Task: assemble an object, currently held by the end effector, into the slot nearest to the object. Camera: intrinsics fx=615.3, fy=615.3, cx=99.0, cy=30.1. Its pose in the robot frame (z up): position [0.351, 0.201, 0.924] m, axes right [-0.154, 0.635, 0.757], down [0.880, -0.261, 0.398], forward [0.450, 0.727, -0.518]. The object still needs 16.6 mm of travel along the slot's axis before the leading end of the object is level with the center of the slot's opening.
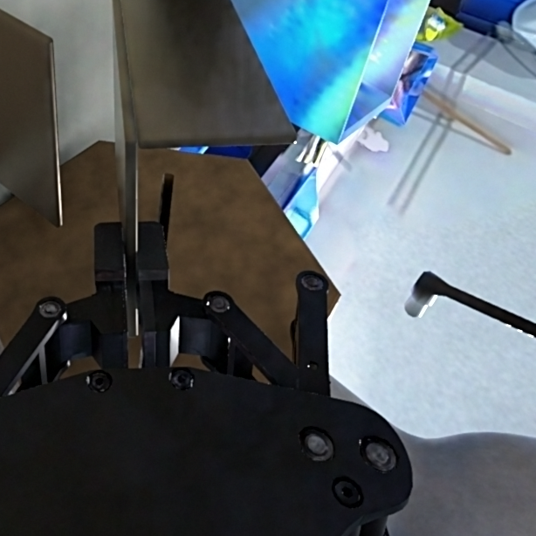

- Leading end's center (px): (124,231)
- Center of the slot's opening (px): (158,265)
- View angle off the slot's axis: 31°
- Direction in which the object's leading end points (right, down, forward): [0.03, 0.88, 0.47]
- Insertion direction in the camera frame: [0.02, 0.78, 0.63]
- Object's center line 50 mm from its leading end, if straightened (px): (125,132)
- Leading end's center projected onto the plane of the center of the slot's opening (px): (124,258)
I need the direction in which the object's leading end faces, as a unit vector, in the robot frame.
[0.98, 0.13, 0.13]
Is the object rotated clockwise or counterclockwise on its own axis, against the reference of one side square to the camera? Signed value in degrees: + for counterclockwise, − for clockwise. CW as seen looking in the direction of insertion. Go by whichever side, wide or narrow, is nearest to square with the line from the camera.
3
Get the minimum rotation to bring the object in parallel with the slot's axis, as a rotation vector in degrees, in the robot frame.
[-2, 7, 8]
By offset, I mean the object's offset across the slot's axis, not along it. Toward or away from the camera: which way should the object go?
Toward the camera
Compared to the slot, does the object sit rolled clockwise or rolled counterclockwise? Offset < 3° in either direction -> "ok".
Counterclockwise
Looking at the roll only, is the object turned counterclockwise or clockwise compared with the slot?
Counterclockwise
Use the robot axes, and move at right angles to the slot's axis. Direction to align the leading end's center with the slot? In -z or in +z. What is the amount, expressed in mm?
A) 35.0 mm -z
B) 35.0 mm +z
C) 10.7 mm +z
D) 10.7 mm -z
C
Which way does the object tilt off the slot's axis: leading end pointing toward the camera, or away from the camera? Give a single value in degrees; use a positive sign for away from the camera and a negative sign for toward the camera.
-11
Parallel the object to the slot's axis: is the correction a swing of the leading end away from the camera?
Yes
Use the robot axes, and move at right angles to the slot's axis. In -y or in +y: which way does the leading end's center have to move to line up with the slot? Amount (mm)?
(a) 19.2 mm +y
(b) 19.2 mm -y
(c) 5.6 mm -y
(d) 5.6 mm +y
d
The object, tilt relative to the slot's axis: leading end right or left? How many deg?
Right, 2°
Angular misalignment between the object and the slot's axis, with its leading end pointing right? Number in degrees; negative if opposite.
2
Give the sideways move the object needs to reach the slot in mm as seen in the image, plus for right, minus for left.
+12.0 mm
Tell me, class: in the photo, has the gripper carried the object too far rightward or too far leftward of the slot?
It has carried it too far leftward.
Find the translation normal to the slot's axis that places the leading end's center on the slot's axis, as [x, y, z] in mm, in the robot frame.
[-1.5, 5.6, 10.7]
